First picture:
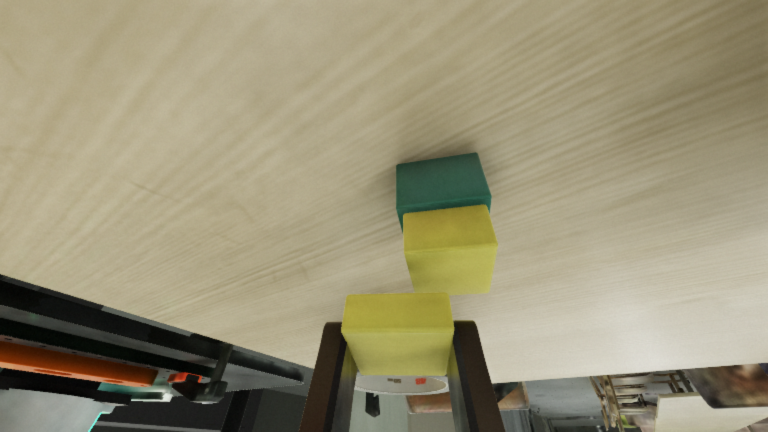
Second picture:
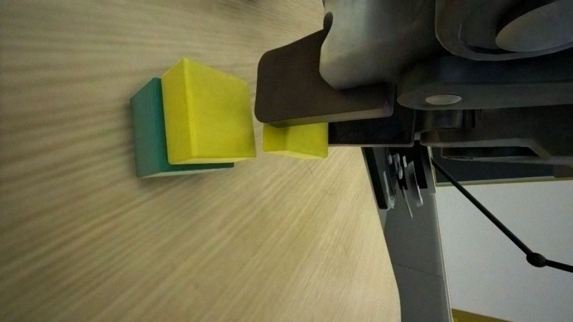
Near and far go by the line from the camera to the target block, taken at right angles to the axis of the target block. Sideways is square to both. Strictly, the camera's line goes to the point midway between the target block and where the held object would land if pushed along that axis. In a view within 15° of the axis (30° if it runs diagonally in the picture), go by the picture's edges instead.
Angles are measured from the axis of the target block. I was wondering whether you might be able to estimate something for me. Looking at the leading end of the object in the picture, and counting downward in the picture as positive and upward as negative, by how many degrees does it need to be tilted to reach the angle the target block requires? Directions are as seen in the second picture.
+5°
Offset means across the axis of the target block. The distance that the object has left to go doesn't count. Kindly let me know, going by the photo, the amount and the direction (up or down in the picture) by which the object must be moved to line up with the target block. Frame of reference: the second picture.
Up, 8 mm
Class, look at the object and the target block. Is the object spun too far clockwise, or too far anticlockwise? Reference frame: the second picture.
clockwise
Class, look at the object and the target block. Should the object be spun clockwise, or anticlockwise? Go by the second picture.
anticlockwise
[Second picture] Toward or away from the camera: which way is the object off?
Away from the camera
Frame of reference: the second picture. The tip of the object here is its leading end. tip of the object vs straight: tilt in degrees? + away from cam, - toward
+3°
